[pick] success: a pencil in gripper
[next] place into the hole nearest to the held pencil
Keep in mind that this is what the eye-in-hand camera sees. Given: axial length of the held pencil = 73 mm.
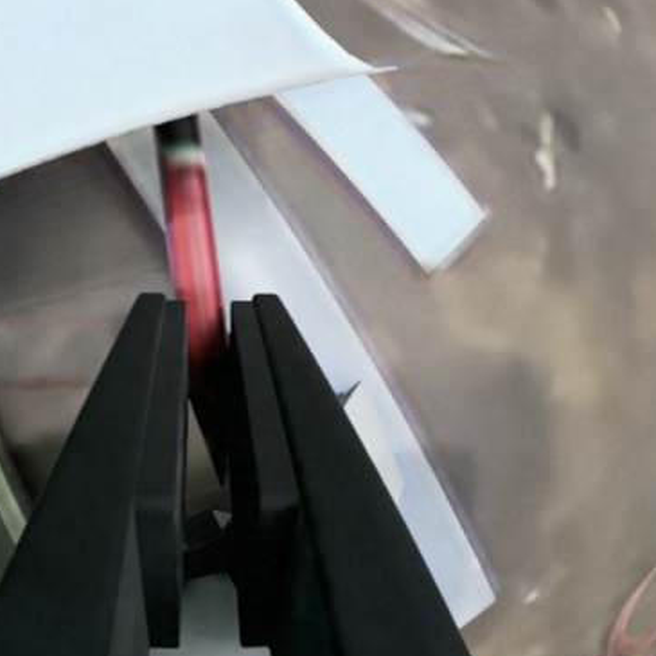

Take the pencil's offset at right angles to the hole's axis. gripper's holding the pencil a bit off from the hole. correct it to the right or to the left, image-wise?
to the left
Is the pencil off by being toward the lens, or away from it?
Away from the lens, 8.2 mm.
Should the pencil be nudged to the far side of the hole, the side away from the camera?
No
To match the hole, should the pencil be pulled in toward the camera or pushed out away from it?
Pulled in
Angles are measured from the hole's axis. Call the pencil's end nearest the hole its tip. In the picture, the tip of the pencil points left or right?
left
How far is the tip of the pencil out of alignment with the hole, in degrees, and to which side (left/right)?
17 degrees, left
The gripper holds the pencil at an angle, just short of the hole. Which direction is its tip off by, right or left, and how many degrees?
Left, 17 degrees
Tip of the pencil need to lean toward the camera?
Yes
